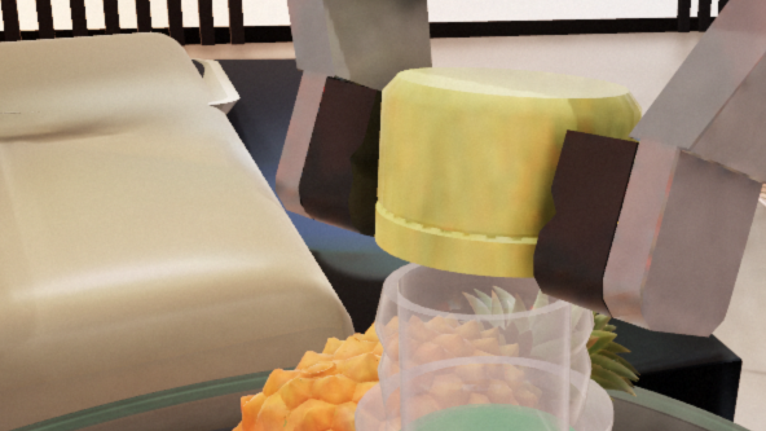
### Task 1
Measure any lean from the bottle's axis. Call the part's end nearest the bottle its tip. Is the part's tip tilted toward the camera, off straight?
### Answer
Yes.
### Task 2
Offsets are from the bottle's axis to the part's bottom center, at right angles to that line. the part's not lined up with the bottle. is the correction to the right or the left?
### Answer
to the left
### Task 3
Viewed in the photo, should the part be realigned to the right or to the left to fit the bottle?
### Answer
Left
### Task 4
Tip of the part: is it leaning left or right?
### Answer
Left.
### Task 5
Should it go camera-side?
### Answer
No.
